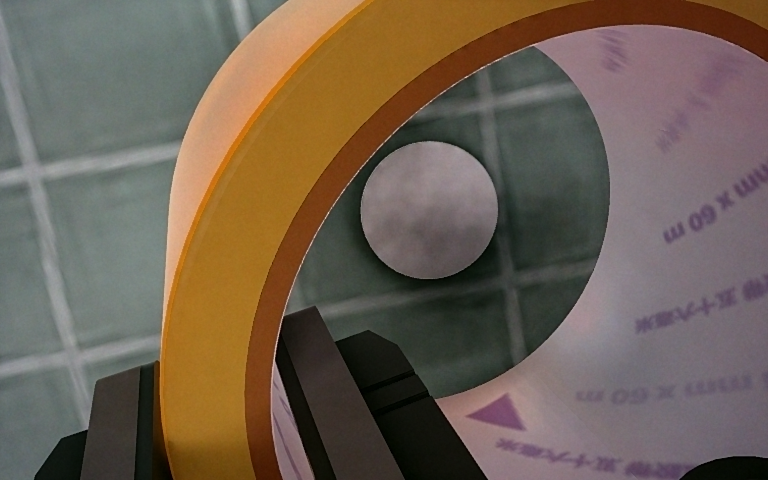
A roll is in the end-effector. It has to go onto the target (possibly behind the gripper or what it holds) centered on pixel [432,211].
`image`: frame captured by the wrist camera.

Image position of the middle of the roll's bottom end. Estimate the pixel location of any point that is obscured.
[434, 226]
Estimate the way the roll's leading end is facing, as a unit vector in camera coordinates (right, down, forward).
[-0.27, -0.31, 0.91]
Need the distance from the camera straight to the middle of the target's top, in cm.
13.9 cm
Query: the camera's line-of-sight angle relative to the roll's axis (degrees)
27
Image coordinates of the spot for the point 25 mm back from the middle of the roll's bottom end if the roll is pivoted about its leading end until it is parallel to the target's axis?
[462, 247]
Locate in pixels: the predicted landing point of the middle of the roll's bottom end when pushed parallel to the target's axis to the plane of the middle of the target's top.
[424, 219]
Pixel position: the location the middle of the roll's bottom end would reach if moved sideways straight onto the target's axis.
[443, 218]
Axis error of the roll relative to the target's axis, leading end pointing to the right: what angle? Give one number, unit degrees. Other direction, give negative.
-11
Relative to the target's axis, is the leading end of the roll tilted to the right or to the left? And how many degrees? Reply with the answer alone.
11 deg left
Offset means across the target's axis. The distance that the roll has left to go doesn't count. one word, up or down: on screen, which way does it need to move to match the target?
up
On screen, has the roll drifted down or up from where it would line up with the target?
Down
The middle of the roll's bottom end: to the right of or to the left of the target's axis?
left
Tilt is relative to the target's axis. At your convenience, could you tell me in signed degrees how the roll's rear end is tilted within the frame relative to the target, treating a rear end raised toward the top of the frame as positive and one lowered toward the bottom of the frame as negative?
-10°
